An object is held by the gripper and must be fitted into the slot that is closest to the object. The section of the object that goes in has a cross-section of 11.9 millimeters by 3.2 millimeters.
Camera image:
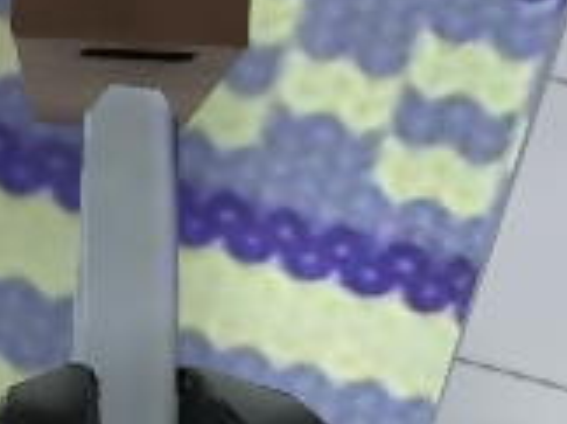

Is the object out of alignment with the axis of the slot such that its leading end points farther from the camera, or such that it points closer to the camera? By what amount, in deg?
7° farther
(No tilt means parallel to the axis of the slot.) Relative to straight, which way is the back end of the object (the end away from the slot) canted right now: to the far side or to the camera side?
Camera side
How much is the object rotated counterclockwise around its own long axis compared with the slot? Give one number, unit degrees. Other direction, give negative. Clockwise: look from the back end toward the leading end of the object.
-12
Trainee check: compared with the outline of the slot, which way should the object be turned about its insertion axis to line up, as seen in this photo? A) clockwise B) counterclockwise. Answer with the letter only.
B
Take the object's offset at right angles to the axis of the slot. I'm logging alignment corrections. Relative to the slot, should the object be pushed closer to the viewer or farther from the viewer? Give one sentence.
It should be pushed closer to the viewer.
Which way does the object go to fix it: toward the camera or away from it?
Toward the camera, 3.4 mm.
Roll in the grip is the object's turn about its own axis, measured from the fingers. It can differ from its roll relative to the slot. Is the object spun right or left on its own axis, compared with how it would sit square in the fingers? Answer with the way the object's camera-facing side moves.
Right
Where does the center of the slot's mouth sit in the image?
(137, 55)
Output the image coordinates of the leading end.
(133, 89)
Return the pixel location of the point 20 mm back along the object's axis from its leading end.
(128, 259)
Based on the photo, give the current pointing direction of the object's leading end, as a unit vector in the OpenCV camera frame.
[0.03, -1.00, 0.09]
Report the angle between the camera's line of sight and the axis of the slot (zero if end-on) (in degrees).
77
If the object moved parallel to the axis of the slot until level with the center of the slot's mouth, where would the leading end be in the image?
(134, 62)
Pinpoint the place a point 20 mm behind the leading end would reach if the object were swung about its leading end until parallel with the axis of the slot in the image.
(127, 260)
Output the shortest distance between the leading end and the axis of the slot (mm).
3.4
